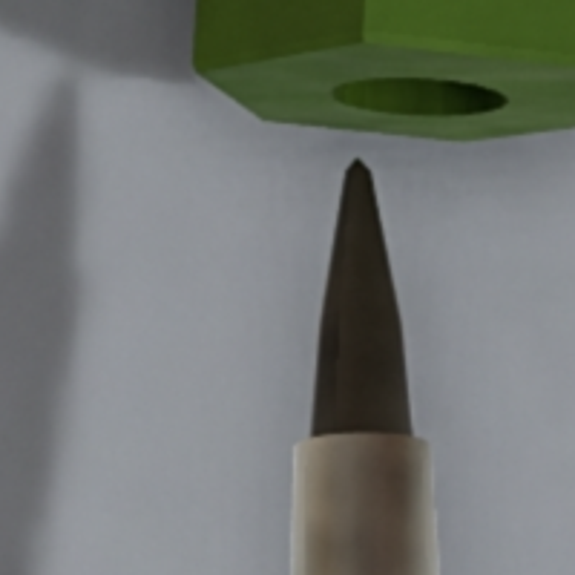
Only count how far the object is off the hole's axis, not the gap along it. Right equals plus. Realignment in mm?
3.4 mm

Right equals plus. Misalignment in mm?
-3.4 mm

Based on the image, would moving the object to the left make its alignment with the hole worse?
Yes

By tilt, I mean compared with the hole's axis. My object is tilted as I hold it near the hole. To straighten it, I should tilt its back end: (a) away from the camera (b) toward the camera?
a

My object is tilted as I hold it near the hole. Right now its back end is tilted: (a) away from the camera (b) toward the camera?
b

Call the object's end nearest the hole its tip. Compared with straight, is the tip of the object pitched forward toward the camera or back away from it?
The tip is pitched back away from the camera.

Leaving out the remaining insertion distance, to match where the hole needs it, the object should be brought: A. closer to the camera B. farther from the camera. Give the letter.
B

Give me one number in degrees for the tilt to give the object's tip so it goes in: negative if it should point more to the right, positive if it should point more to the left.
-4°

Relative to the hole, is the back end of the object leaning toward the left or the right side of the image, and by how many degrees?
Toward the right side, 4 degrees
